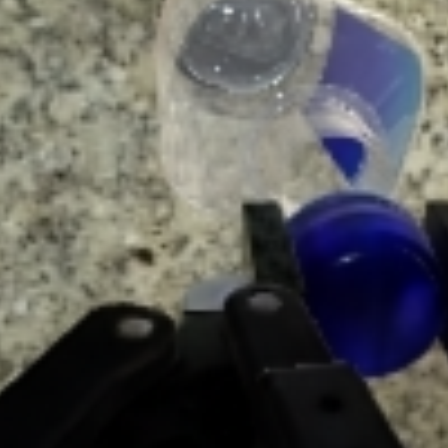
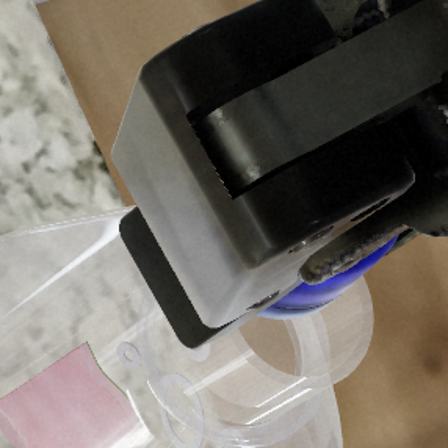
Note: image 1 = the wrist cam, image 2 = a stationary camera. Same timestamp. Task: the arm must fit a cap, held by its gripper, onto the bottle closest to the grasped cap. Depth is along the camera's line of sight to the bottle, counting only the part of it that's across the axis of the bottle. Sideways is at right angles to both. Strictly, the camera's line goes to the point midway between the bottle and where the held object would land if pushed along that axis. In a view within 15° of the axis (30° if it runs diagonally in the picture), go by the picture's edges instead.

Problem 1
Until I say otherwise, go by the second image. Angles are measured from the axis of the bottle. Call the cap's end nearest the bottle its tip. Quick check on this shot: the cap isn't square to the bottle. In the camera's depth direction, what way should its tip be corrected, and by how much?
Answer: Away from the camera, 3°

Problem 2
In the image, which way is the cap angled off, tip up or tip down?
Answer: Tip down

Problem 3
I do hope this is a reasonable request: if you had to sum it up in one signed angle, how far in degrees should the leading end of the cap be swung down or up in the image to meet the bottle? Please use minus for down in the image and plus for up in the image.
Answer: +4°

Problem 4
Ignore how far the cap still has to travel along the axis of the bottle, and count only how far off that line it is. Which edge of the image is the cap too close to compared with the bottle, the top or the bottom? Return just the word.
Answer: top
